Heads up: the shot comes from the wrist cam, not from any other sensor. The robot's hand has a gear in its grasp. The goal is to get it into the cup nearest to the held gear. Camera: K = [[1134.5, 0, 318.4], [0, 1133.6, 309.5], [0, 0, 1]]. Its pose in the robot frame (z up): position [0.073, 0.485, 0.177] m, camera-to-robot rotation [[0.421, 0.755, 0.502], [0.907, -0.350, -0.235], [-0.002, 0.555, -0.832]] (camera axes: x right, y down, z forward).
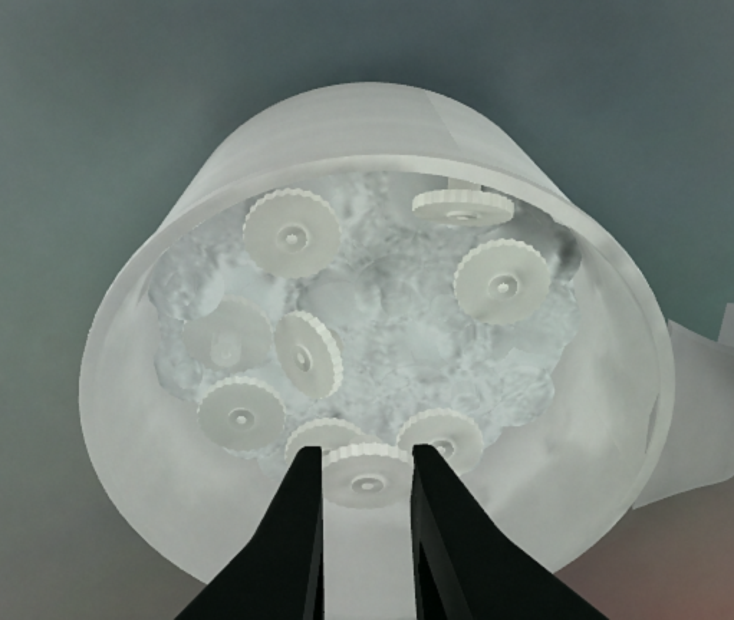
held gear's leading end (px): [365, 443]
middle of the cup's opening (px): [375, 423]
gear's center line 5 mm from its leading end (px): [366, 471]
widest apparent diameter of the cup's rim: 566 px
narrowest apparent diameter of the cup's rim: 438 px
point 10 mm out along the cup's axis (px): [378, 466]
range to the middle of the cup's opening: 18.0 cm
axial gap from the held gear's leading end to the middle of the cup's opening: 4.1 mm
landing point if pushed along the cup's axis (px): [364, 426]
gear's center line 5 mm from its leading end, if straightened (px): [366, 465]
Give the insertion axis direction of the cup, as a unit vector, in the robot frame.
[0.00, 0.00, -1.00]
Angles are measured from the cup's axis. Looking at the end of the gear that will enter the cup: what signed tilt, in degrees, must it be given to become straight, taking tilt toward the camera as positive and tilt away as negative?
-16°
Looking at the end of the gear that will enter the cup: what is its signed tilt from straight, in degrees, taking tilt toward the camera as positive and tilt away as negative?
16°
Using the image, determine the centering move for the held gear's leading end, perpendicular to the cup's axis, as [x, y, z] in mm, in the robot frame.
[0.2, 1.8, 0.0]
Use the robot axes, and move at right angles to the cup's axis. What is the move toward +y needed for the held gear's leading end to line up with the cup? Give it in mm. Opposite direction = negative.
1.8
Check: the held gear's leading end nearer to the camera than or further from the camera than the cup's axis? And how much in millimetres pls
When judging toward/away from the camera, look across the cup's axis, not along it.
0.5 mm further
